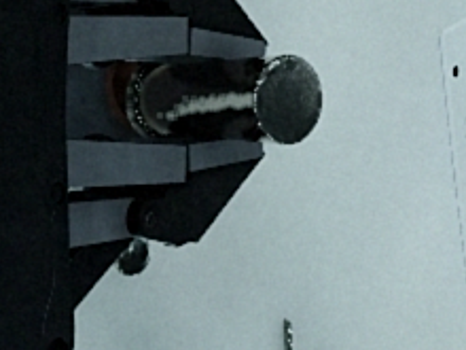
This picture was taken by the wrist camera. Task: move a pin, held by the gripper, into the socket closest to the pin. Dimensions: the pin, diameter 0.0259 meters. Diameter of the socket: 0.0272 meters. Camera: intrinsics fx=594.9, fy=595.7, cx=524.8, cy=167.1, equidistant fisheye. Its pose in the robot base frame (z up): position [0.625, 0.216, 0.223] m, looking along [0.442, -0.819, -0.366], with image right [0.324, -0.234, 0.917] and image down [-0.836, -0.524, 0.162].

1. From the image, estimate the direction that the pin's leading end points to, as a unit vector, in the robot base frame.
[0.00, -0.14, -0.99]
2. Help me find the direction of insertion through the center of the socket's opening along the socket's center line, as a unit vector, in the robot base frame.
[0.00, 0.00, -1.00]
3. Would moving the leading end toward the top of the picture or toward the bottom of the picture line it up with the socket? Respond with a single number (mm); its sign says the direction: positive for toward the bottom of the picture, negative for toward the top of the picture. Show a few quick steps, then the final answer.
Leading end at (161, 98), socket at (148, 81)
Gap along the axis ≈ 13.1 mm
Pushed straight in, it lands at (140, 95)
Its miss has a component of 15.4 px toward the bottom of the picture
Scale that way ≈ 3.22 px/mm
Offset = 15.4 / 3.22 = 4.8 mm
So: -4.8
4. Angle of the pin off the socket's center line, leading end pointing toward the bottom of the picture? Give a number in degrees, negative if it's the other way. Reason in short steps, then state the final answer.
Leading end at (161, 98)
50 mm back along its center line: (252, 99)
If it were straight, that would be at (269, 117)
The difference has a component of 15.0 px toward the top of the picture
At about 4.22 px/mm, that's 15.0 / 4.22 = 3.6 mm
Its tail end leans asin(3.6 / 50) = 4° that way, so its leading end points toward the bottom of the picture
So: 4
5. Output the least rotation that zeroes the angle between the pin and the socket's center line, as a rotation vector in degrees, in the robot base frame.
[8, 0, 0]
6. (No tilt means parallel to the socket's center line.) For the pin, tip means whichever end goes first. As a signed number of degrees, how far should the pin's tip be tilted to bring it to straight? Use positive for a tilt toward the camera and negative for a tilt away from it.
+7°
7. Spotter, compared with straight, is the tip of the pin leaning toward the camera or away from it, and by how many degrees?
Away from the camera, 7°
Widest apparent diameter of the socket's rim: 87 px
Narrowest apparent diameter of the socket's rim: 69 px
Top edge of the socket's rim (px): (156, 38)
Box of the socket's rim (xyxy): [112, 37, 182, 124]
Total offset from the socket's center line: 5.3 mm
